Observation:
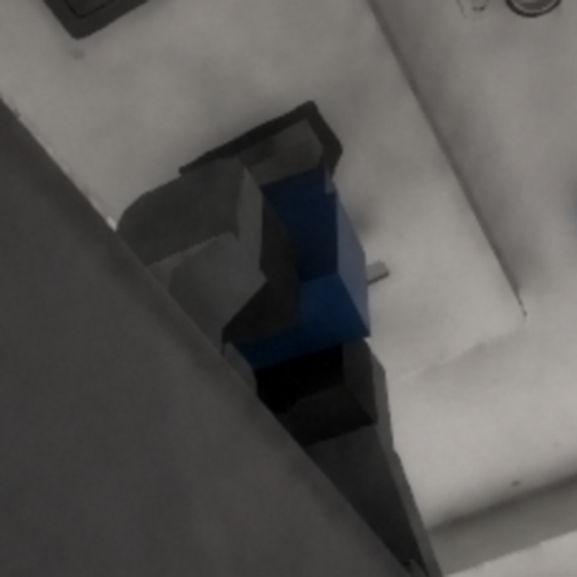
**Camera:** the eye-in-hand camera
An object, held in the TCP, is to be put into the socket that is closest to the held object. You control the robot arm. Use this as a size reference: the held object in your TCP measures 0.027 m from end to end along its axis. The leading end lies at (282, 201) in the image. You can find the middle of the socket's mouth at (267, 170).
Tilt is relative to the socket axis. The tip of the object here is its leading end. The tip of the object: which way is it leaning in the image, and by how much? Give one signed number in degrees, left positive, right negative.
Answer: -5°
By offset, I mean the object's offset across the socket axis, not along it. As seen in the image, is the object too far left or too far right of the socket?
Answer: Too far right
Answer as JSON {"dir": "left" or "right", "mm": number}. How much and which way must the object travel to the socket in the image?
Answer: {"dir": "left", "mm": 1.8}
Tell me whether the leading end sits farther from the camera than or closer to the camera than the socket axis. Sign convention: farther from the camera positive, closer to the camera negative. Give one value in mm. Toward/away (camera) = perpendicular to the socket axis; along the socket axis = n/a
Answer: +2.7
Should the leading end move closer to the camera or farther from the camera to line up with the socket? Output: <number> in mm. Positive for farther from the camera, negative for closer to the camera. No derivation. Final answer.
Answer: -2.7
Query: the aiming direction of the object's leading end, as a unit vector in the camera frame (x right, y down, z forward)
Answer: [-0.02, -0.65, 0.76]
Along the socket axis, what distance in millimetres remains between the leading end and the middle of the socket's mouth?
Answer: 4.7 mm
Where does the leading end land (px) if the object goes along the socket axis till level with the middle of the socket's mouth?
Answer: (280, 183)
